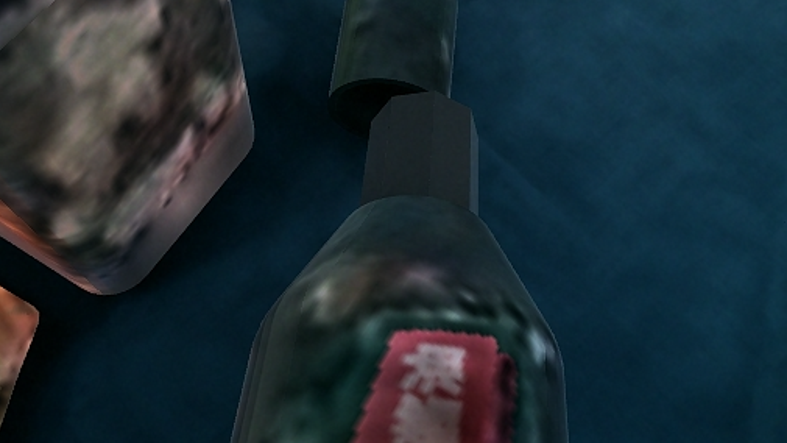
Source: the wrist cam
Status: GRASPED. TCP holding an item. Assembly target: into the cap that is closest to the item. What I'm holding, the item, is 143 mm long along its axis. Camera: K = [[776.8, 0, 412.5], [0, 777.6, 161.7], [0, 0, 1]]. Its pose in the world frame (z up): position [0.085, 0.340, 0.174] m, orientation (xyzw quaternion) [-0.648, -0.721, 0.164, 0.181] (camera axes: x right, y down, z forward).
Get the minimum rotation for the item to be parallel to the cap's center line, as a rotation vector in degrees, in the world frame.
[0, 13, -1]

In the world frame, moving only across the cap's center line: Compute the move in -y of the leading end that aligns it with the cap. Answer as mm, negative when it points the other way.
+8.6

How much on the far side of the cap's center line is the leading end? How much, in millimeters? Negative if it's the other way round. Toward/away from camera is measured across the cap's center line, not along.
-10.8

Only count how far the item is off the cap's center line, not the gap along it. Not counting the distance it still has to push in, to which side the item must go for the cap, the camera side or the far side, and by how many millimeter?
To the far side, 10.8 mm.

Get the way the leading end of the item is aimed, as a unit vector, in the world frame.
[-0.97, -0.01, -0.23]

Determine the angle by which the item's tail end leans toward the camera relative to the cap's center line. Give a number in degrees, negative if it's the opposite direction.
+13

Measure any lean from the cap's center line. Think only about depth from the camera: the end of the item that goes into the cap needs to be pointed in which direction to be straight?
Toward the camera
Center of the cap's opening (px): [387, 113]
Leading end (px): [425, 129]
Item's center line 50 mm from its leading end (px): [407, 348]
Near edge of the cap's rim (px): [389, 83]
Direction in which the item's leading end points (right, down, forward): [0.07, -0.75, 0.66]
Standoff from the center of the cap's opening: 9.5 mm
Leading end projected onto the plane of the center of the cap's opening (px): [428, 91]
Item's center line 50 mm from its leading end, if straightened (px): [400, 372]
